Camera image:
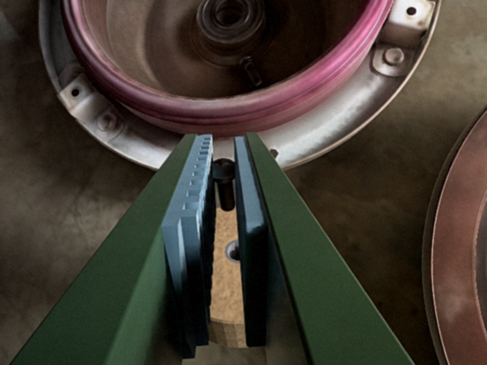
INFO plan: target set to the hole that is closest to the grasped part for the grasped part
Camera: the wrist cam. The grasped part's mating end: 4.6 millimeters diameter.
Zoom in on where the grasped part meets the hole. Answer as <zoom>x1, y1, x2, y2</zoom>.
<zoom>140, 150, 300, 310</zoom>
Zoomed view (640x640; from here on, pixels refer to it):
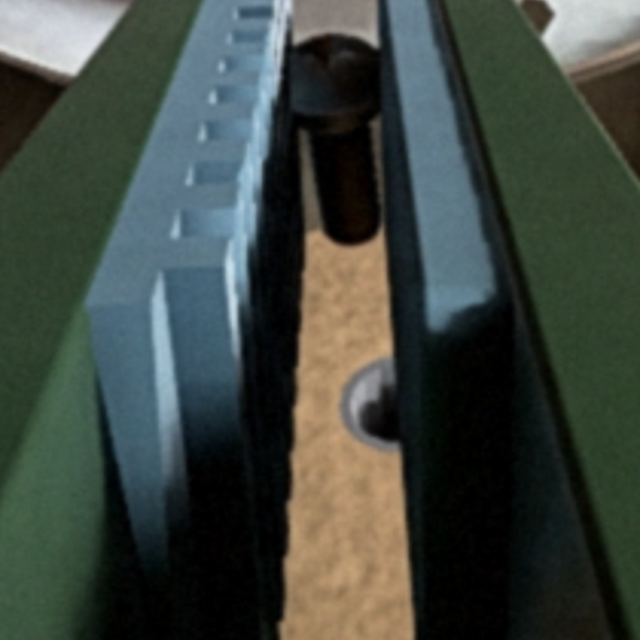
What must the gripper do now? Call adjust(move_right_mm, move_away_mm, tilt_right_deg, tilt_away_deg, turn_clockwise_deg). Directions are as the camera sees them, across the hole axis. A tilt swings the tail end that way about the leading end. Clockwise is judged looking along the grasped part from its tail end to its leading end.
adjust(2.0, -8.0, 1, 0, 0)
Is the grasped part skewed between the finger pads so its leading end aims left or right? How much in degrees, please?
Right, 4 deg
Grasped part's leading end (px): (353, 228)
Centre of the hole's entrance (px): (400, 401)
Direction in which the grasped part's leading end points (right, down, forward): [0.08, 0.80, 0.60]
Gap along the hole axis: 11 mm
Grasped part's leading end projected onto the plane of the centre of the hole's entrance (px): (366, 328)
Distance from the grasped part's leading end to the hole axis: 8 mm
